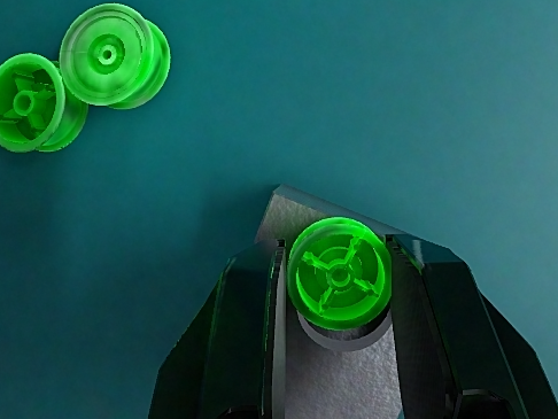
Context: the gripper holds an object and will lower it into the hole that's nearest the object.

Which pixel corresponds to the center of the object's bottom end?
(337, 265)
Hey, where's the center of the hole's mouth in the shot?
(346, 305)
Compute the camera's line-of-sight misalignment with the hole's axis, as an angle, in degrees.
16
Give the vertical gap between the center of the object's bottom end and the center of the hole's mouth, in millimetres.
3
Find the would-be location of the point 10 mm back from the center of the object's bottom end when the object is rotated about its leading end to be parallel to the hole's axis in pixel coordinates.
(338, 276)
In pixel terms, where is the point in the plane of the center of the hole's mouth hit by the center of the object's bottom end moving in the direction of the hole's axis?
(337, 262)
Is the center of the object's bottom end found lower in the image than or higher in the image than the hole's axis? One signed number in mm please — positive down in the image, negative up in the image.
-10
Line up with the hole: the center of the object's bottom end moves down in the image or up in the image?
Down
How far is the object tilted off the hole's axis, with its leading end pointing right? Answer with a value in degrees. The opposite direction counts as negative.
-1
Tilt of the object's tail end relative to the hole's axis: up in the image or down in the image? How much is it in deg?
1° up
